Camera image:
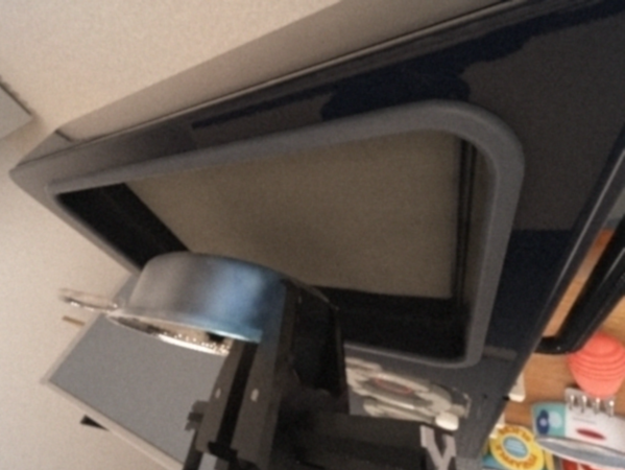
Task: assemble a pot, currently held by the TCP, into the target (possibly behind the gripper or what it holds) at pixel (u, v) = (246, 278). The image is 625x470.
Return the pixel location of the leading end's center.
(243, 290)

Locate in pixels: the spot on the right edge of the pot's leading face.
(323, 313)

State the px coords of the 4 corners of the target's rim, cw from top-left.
(43, 195), (504, 116), (465, 369), (192, 312)

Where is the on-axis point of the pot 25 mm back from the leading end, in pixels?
(229, 340)

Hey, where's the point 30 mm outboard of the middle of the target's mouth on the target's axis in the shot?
(221, 328)

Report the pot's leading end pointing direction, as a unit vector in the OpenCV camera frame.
[0.19, -0.88, 0.44]

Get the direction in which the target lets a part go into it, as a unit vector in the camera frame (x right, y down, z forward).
[0.34, -0.77, 0.54]

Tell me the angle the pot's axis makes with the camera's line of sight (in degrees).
74.4 degrees

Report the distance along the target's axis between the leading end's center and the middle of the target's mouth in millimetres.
10 mm

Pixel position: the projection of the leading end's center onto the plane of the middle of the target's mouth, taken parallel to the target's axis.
(251, 274)

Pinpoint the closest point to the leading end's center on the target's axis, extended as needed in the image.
(238, 294)

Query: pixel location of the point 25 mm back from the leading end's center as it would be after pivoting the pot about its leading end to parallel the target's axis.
(219, 336)

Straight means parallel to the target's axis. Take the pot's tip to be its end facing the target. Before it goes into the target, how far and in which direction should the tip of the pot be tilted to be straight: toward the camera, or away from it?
5.0° away from the camera

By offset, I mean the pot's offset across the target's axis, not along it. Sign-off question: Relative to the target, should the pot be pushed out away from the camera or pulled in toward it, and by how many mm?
Out away from the camera, 8 mm

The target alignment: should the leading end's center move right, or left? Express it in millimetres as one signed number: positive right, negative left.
-1

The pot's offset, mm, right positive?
1 mm

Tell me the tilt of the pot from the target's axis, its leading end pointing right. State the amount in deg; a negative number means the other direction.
-10.8

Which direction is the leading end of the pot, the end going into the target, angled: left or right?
left

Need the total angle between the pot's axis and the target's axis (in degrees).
11.9 degrees
